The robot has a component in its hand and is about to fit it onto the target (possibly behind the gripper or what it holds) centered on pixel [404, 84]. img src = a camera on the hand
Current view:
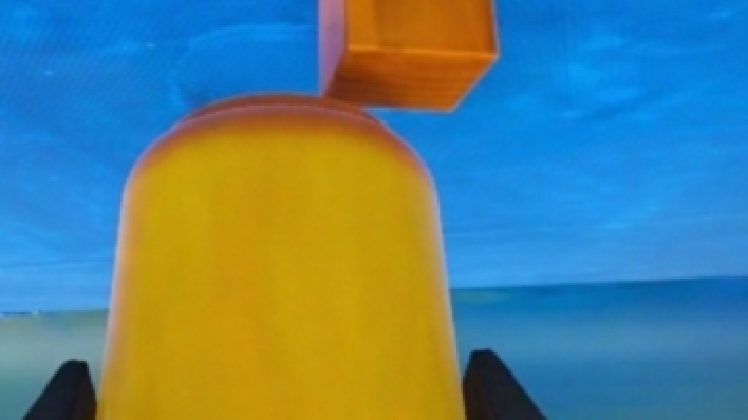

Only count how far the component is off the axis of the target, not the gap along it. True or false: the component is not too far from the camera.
True

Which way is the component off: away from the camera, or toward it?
toward

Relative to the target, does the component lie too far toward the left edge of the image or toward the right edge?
It lies too far toward the left edge.

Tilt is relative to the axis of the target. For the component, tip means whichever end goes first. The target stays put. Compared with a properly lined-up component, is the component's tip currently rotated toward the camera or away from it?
The tip is rotated 9.1° away from the camera.

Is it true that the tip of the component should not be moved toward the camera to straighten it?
No

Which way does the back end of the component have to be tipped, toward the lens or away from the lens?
Away from the lens
